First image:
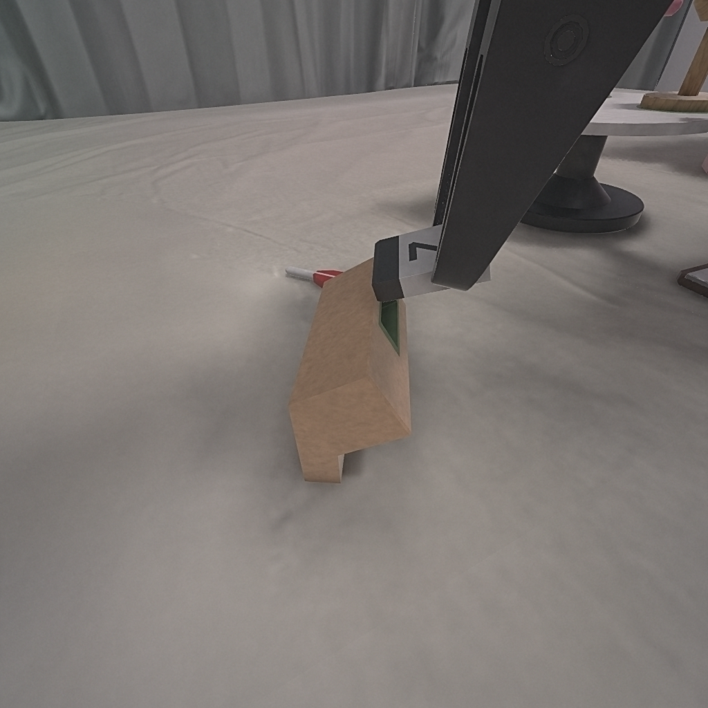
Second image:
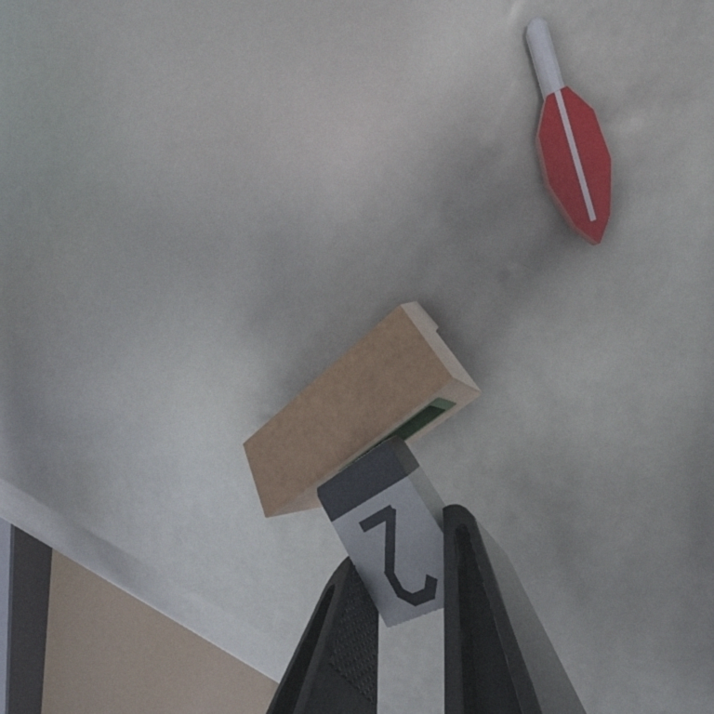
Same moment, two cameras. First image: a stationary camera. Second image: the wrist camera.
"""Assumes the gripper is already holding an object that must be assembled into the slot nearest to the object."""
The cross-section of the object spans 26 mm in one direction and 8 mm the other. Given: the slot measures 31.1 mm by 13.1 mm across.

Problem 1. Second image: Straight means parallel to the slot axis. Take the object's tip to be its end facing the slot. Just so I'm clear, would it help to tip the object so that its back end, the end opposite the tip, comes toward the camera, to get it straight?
Yes
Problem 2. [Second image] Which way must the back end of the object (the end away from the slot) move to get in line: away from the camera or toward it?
Toward it
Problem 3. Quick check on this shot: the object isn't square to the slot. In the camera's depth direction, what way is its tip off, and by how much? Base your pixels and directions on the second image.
Toward the camera, 12.6°
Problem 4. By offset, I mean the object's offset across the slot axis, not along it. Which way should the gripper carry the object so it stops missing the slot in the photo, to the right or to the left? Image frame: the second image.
It should carry it to the right.
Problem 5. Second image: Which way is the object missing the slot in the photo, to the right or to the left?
It's missing it to the left.
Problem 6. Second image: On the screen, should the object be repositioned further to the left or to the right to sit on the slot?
It should be repositioned further to the right.
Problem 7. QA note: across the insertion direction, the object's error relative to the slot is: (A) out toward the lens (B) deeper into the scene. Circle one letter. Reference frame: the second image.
A
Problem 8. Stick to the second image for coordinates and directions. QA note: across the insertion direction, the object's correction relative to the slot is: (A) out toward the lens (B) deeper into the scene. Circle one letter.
B
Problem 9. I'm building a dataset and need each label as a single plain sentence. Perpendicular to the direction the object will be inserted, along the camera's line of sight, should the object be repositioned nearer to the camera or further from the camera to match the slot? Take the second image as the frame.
It should be repositioned further from the camera.
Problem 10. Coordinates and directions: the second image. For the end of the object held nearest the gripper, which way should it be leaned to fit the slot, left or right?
left
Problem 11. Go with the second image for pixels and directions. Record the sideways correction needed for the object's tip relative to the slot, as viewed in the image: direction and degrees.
Right, 4.0°
